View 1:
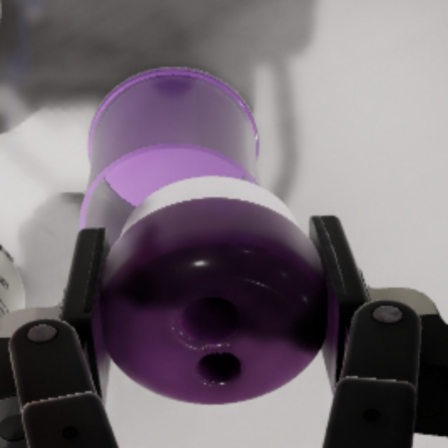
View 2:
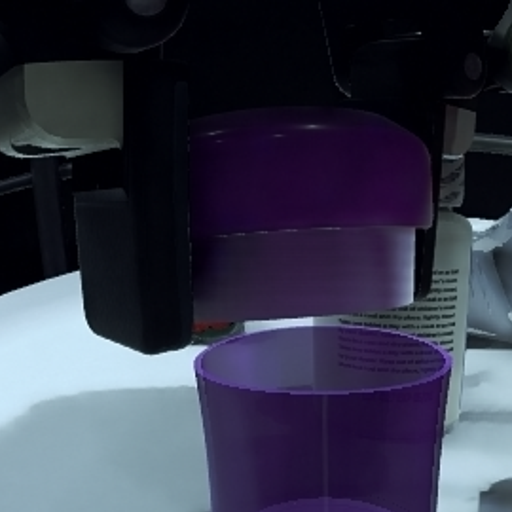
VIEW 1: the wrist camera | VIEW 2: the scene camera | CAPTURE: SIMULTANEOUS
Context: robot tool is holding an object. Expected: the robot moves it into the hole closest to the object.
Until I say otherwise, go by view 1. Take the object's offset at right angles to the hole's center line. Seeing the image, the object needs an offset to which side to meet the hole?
The left
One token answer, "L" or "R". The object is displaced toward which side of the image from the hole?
R
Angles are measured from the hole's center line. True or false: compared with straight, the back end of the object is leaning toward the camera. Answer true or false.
false
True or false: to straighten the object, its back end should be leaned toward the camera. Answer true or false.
true
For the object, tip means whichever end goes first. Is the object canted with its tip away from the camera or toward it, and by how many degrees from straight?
Tip toward the camera, 4.1°
